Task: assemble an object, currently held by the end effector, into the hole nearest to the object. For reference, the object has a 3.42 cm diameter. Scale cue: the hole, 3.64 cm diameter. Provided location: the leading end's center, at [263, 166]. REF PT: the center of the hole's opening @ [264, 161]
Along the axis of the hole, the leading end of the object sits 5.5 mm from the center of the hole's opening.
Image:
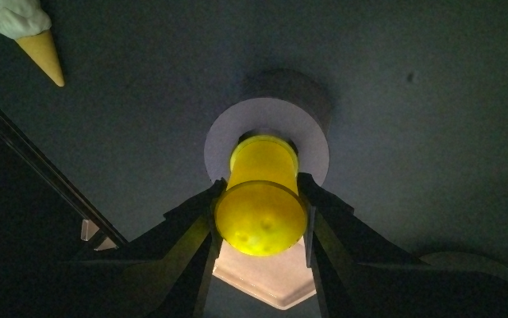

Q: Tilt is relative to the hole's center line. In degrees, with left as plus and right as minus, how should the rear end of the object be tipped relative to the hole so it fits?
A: +5°
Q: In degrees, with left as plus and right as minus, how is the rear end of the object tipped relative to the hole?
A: -5°
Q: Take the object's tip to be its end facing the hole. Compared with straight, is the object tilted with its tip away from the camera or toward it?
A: It's tilted with its tip toward the camera.
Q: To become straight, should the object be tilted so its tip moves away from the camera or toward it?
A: It should be tilted so its tip moves away from the camera.
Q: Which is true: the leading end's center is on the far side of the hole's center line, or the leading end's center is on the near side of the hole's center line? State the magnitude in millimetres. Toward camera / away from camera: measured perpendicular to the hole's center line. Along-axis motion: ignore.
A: 0.2 mm to the far side
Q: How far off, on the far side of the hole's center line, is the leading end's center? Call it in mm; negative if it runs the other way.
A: +0.2
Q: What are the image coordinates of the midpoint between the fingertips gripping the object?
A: [263, 192]
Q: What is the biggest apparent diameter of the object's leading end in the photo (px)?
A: 68
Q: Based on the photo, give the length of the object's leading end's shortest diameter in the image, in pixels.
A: 60
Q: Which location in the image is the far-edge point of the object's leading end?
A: [256, 193]
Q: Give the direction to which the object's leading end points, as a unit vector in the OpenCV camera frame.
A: [0.07, -0.45, 0.89]
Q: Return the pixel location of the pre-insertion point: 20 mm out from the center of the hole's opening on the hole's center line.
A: [260, 178]
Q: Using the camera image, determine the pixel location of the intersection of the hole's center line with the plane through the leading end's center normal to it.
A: [263, 165]
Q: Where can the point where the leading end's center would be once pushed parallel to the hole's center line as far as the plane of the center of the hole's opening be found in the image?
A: [264, 161]
